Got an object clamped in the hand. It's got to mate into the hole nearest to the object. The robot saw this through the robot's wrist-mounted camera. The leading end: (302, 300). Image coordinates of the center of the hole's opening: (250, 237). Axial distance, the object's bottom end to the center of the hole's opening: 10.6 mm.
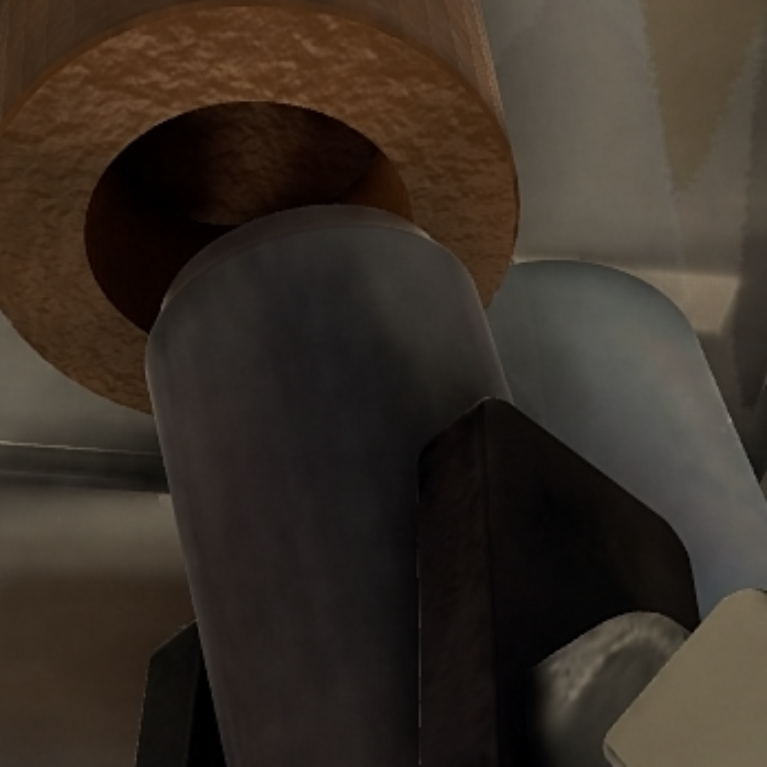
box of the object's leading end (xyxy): [154, 199, 447, 391]
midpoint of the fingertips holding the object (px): (396, 568)
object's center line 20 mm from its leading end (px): (355, 501)
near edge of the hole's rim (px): (237, 101)
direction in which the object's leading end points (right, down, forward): [-0.21, -0.83, 0.51]
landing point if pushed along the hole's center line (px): (295, 219)
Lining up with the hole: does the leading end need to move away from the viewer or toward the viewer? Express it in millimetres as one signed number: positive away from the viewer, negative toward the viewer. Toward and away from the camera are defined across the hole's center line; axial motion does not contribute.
+2
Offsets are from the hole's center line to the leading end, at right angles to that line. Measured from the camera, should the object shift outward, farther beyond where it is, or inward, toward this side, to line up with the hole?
Outward
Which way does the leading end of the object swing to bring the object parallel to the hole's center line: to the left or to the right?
right
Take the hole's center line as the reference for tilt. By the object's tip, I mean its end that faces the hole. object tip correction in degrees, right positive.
8
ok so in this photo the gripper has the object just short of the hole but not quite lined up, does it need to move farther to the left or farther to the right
farther to the left
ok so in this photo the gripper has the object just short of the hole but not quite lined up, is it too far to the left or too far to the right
too far to the right
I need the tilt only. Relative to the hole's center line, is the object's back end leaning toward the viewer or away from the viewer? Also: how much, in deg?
11° away
